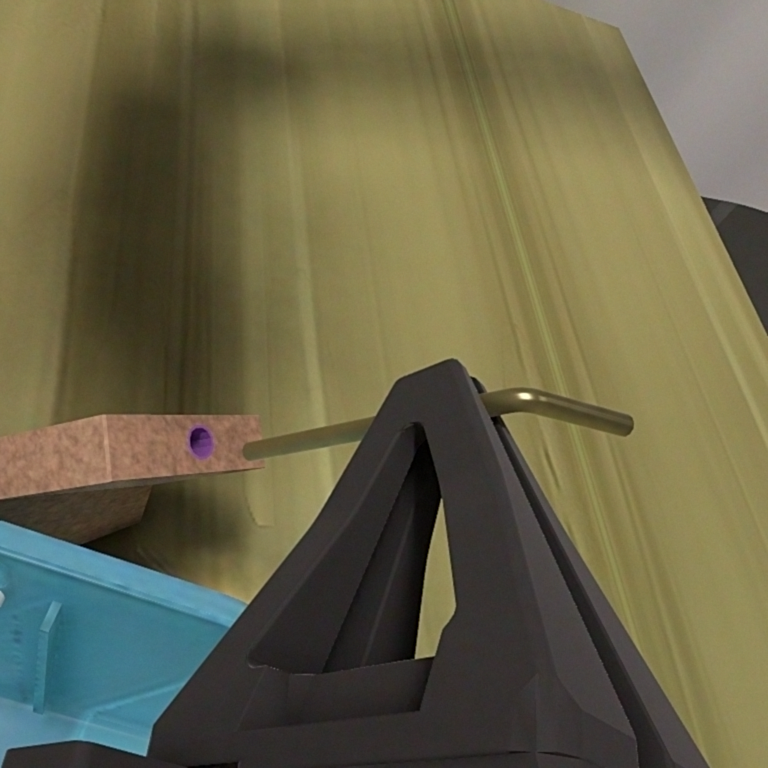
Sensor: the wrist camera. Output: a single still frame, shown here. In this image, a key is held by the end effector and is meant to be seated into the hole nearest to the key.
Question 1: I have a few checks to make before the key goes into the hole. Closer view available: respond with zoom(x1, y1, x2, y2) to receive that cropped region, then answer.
zoom(120, 390, 360, 630)
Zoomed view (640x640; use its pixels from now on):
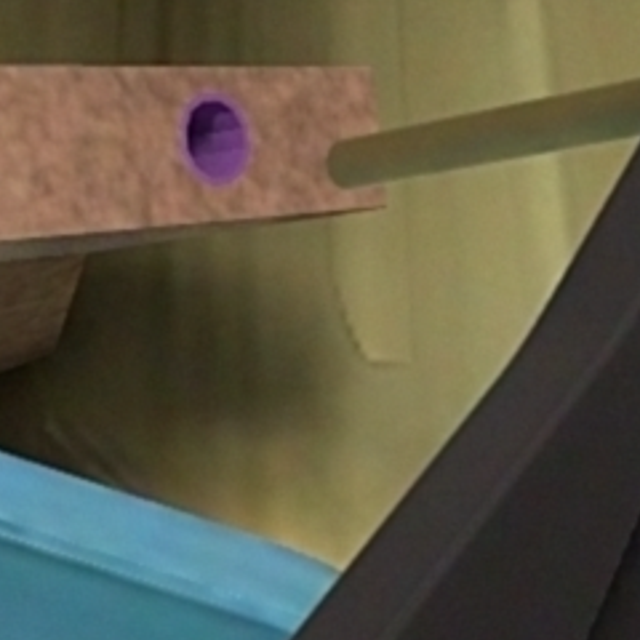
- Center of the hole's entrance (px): (215, 138)
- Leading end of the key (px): (345, 164)
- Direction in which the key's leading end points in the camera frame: [-0.78, 0.18, 0.60]
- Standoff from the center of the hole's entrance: 14 mm
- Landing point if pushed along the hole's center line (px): (225, 184)
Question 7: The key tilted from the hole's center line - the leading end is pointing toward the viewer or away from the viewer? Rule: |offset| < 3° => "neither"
Away
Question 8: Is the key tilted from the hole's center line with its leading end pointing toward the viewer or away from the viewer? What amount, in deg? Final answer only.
Away, 7°
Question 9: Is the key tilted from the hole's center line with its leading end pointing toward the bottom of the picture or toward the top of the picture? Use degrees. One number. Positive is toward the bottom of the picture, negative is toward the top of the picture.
1
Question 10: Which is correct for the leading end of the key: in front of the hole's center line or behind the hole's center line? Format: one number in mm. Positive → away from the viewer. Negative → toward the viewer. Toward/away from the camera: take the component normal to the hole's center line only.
0
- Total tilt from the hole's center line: 8°
